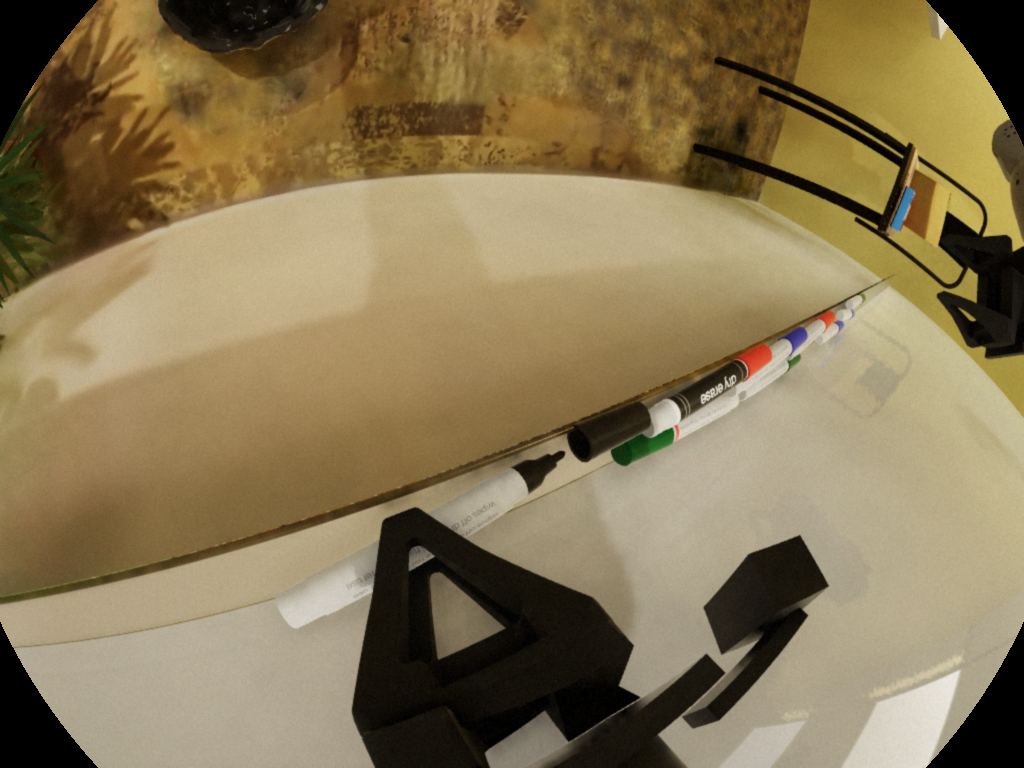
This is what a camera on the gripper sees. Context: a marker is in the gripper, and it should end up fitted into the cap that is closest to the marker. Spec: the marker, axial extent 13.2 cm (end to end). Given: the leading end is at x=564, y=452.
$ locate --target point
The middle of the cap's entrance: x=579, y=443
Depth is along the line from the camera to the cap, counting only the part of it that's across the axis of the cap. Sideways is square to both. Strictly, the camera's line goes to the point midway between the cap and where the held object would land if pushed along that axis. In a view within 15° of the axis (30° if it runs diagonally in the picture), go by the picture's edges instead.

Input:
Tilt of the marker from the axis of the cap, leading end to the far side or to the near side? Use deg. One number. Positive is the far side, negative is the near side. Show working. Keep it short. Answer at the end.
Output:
If it were straight, the marker would be seen about 60° from end-on
It's seen about 58° from end-on
Its rear end leans 60 - 58 = 2° to the near side, so its leading end points to the far side
Answer: +2
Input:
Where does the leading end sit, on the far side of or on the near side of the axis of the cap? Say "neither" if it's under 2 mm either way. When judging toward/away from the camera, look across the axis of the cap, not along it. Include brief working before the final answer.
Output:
Leading end at x=564, y=452, cap at x=579, y=443
Gap along the axis ≈ 4.9 mm
Pushed straight in, it lands at x=572, y=448
Its miss has a component of 8.1 px to the far side
Scale that way ≈ 1.2 px/mm
Offset = 8.1 / 1.2 = 6.8 mm
Answer: Far side
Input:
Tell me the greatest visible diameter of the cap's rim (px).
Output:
32
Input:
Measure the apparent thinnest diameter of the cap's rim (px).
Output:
18
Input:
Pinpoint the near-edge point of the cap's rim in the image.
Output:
x=587, y=439
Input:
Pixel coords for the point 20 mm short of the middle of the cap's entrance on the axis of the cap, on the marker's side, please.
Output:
x=542, y=460
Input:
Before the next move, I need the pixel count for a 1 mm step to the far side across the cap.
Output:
1.2
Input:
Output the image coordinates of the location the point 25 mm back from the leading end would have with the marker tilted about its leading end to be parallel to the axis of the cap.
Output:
x=516, y=472
